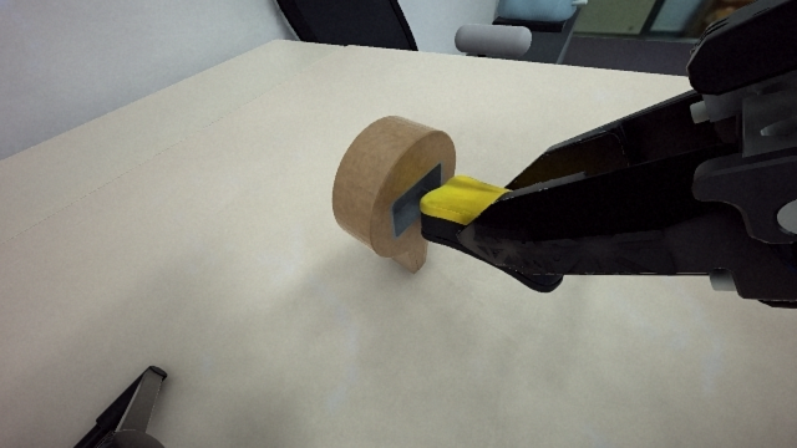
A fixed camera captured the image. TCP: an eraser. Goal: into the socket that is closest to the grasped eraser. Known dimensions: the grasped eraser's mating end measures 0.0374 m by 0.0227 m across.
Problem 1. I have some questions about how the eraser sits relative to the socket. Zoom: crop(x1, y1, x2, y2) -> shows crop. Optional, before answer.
crop(380, 140, 520, 280)
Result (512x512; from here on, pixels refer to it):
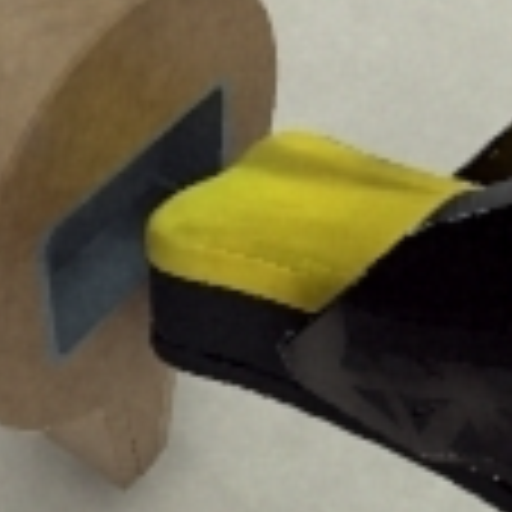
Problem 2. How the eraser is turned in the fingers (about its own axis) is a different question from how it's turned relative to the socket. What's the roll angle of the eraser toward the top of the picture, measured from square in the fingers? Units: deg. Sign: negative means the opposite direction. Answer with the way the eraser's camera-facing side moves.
3
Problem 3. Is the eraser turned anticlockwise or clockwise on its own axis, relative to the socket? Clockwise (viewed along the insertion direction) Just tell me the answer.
clockwise
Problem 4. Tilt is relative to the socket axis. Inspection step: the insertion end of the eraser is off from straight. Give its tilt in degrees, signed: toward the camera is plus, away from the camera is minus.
-9°
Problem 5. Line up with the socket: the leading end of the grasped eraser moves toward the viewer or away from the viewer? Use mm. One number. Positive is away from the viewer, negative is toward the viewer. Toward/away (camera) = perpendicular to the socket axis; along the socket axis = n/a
-12.6
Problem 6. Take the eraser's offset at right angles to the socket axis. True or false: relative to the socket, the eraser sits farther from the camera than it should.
True
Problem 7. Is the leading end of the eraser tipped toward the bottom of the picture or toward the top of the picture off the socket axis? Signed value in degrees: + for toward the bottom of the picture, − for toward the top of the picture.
7
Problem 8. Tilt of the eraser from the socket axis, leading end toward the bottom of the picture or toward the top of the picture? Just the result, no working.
down
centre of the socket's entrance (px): [142, 220]
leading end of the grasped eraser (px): [207, 234]
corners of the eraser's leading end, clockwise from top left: [134, 212], [268, 126], [266, 252], [143, 346]
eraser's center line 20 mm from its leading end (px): [326, 275]
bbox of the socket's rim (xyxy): [41, 79, 225, 361]
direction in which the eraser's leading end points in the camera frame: [-0.72, -0.33, 0.61]
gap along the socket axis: 4.3 mm
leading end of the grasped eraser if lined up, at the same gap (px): [167, 233]
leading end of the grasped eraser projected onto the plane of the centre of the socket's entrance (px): [183, 222]
